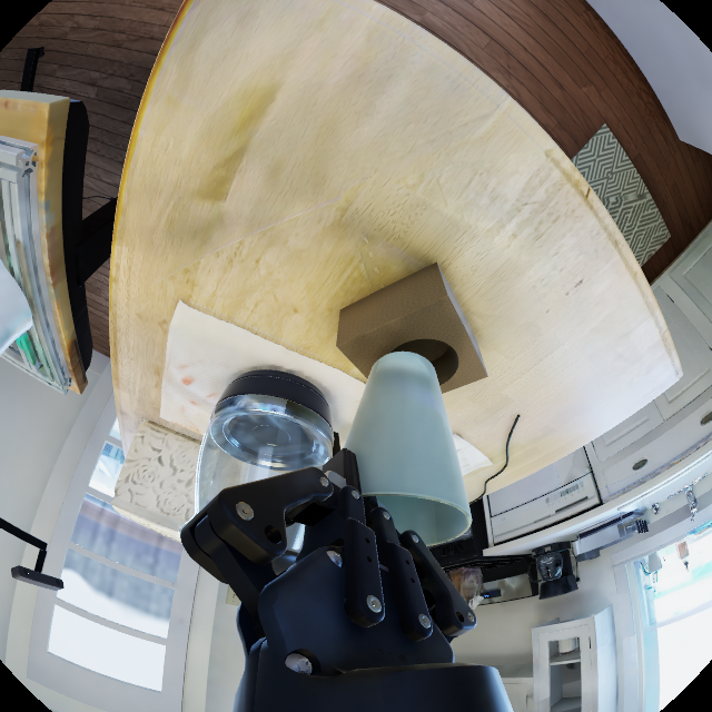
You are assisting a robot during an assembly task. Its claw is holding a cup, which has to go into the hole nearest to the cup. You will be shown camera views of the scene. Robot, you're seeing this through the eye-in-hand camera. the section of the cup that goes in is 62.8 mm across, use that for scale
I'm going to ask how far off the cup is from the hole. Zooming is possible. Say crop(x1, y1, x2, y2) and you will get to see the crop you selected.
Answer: crop(240, 290, 540, 590)
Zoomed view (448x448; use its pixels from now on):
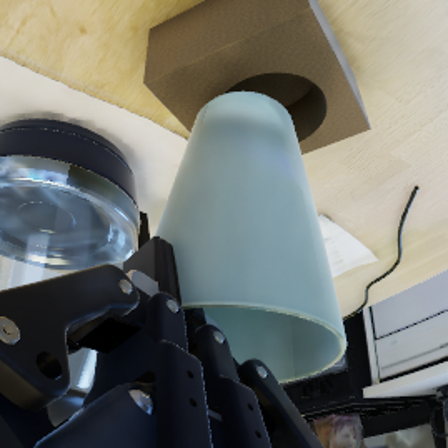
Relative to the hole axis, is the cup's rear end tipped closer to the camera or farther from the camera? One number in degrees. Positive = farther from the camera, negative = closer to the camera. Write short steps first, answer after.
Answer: If it were straight, the cup would be seen about 50° from end-on
It's seen about 43° from end-on
Its rear end leans 50 - 43 = 7° closer to the camera, so its leading end points farther from the camera
So: -7
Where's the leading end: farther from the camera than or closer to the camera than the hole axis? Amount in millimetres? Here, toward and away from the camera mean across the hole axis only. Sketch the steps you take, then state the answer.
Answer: Leading end at (243, 129), hole at (271, 114)
Gap along the axis ≈ 18.4 mm
Pushed straight in, it lands at (241, 104)
Its miss has a component of 12.9 px closer to the camera
Scale that way ≈ 1.16 px/mm
Offset = 12.9 / 1.16 = 11.1 mm
So: 11.1 mm closer
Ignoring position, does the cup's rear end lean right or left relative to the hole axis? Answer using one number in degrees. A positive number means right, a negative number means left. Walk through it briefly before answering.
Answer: Leading end at (243, 129)
50 mm back along its center line: (241, 200)
If it were straight, that would be at (249, 207)
The difference has a component of 7.4 px left
At about 2.08 px/mm, that's 7.4 / 2.08 = 3.6 mm
Its rear end leans asin(3.6 / 50) = 4° that way, so its leading end points right
So: -4
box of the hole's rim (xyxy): [214, 72, 327, 149]
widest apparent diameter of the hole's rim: 113 px
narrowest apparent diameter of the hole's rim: 76 px
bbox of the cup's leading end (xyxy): [194, 90, 293, 163]
